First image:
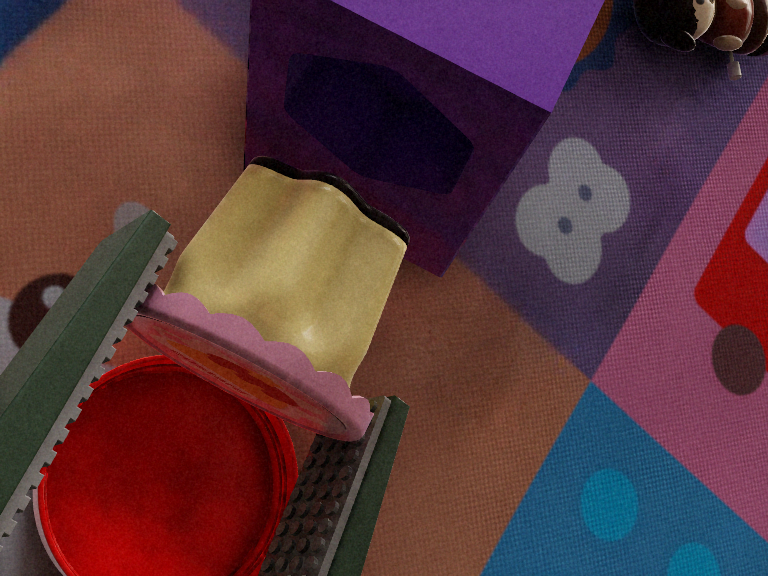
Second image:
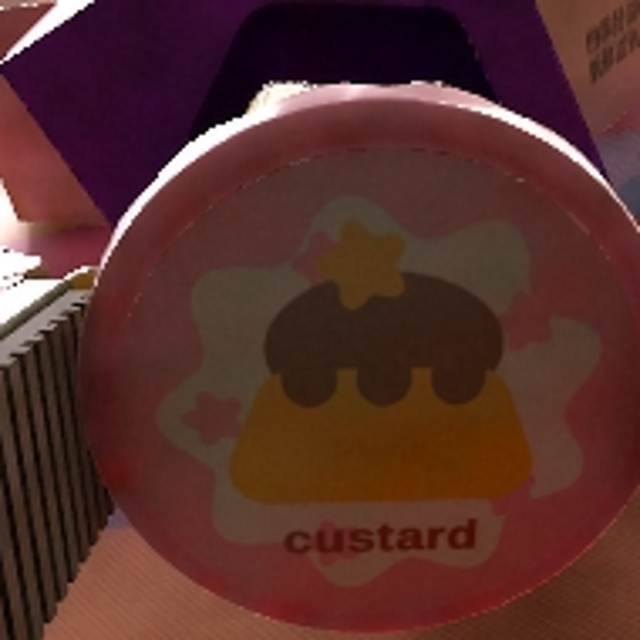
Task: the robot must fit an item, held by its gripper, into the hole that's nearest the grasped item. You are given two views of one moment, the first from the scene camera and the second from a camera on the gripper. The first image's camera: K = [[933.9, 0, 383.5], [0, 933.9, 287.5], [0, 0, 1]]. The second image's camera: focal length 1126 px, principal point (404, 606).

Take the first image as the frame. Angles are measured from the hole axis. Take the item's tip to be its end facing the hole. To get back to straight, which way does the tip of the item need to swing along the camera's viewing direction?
Away from the camera
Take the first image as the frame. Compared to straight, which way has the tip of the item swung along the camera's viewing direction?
Toward the camera
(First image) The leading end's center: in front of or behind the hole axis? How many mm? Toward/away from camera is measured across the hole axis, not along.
1 mm in front
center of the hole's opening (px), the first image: (374, 127)
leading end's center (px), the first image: (330, 208)
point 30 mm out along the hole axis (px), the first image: (315, 233)
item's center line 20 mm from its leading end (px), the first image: (288, 285)
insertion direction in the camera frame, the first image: [0.43, -0.83, 0.35]
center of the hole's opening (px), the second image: (353, 184)
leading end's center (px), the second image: (357, 237)
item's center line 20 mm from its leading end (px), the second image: (368, 309)
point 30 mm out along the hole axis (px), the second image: (359, 262)
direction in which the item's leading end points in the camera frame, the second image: [-0.09, -0.65, 0.76]
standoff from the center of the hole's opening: 23 mm
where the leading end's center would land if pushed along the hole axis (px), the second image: (352, 179)
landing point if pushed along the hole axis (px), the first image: (376, 127)
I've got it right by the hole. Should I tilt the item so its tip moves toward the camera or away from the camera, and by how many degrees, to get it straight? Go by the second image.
Tip away from the camera, 3°
